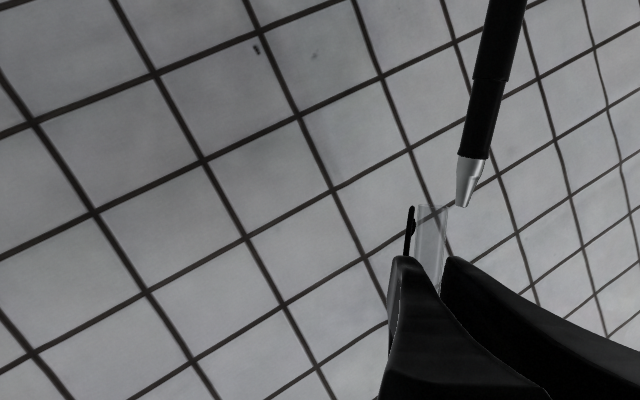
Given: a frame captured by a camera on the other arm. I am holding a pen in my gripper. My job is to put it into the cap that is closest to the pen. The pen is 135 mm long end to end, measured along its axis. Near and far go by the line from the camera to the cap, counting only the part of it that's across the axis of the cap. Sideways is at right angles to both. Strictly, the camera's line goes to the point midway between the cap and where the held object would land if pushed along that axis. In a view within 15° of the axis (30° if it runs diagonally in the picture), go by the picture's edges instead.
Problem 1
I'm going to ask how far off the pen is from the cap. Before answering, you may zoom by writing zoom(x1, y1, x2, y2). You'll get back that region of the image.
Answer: zoom(370, 120, 510, 260)
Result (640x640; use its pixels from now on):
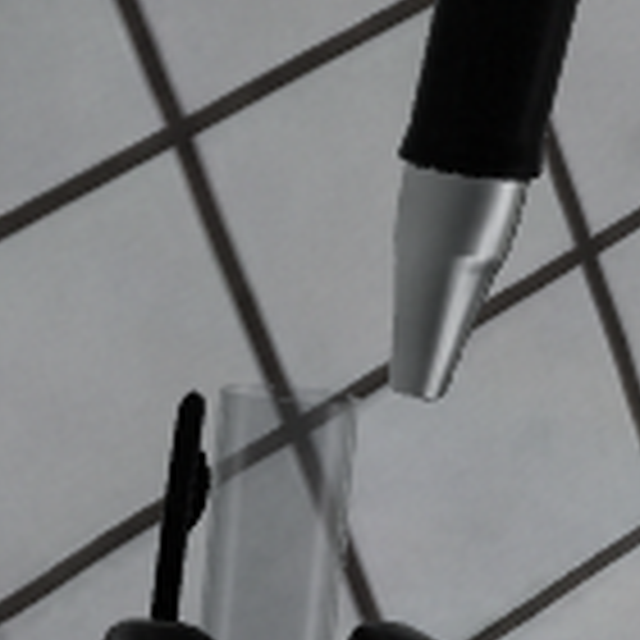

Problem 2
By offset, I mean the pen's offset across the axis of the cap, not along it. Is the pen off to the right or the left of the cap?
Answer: It's off to the right.

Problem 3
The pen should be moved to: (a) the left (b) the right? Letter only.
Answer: a

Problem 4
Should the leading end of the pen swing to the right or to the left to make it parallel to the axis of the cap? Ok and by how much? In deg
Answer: right, 6 degrees

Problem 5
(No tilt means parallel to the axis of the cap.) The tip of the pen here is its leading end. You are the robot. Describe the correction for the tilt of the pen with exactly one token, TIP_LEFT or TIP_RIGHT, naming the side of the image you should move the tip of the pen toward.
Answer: TIP_RIGHT

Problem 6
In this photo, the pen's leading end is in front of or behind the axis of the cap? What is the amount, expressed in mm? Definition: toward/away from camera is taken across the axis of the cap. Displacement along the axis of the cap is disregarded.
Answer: Unclear from this view: somewhere between 16 mm in front and 4 mm in front. A closer look or another angle would help.

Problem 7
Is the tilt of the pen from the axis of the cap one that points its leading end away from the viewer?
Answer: yes

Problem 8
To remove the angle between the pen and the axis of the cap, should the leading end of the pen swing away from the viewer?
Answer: no
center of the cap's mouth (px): (288, 392)
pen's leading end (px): (415, 394)
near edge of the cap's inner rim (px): (285, 399)
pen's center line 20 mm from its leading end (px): (484, 95)
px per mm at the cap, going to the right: 14.5
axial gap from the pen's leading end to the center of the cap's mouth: 1 mm
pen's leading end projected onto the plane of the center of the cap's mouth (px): (413, 414)
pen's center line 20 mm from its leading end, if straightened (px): (446, 92)
